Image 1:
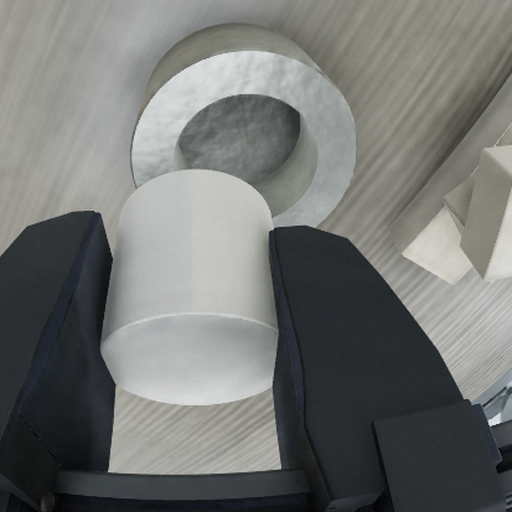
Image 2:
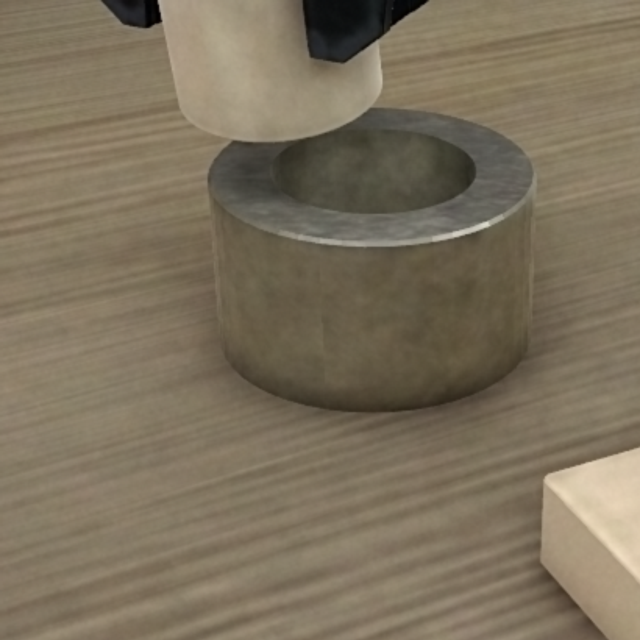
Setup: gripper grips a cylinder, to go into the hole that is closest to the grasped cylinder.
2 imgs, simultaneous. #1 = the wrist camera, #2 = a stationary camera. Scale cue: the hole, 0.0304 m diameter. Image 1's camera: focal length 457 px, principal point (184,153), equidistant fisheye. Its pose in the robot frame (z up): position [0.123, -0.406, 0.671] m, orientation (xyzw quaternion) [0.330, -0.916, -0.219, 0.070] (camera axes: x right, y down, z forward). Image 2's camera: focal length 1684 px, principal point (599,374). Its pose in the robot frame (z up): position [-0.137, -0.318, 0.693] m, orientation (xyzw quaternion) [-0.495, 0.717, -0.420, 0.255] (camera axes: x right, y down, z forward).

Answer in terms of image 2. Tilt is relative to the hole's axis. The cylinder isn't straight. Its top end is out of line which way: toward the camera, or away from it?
toward
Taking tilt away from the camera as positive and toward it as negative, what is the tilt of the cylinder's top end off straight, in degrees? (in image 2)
-7°
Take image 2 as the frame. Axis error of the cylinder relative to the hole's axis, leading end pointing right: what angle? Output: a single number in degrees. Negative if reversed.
5
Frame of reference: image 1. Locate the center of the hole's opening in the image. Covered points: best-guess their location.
(246,163)
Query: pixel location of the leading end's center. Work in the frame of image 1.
(195,228)
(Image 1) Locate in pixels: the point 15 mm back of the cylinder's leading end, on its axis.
(196,291)
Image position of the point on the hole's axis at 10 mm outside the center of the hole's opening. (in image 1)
(252,188)
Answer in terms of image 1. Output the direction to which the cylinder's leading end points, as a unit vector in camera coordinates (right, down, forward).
[0.01, -0.58, 0.81]
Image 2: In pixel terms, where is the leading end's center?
(281,90)
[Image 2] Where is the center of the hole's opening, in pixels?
(373,169)
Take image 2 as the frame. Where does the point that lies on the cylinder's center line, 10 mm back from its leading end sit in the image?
(271,27)
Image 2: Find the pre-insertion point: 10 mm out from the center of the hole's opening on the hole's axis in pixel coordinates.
(372,106)
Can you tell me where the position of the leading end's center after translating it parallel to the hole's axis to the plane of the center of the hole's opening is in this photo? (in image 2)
(285,169)
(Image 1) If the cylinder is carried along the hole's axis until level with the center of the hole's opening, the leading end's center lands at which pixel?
(195,194)
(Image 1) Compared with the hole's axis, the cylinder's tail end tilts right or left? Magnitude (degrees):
1° left
